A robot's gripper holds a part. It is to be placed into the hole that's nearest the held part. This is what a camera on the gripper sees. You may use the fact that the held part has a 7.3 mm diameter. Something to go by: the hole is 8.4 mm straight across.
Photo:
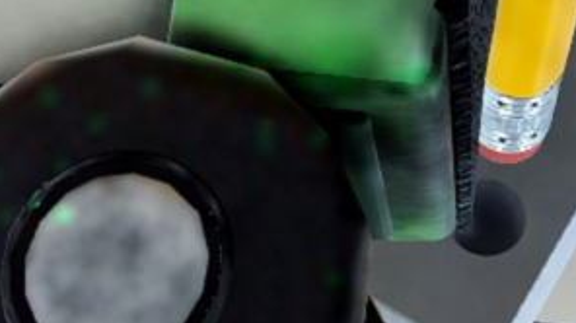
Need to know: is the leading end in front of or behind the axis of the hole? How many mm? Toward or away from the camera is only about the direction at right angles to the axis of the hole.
in front, 2.0 mm
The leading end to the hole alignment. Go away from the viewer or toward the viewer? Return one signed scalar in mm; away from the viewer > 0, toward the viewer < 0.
2.0
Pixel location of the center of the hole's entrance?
(486, 217)
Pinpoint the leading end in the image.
(506, 131)
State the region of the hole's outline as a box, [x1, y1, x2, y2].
[446, 179, 525, 255]
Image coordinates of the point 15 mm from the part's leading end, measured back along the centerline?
(519, 65)
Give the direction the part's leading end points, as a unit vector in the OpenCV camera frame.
[-0.06, 0.41, 0.91]
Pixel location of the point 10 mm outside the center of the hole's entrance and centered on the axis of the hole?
(494, 186)
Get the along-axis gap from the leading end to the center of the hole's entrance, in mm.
30.9 mm
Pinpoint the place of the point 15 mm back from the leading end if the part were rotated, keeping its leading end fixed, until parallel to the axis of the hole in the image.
(522, 64)
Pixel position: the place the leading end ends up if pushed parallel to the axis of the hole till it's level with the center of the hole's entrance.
(480, 235)
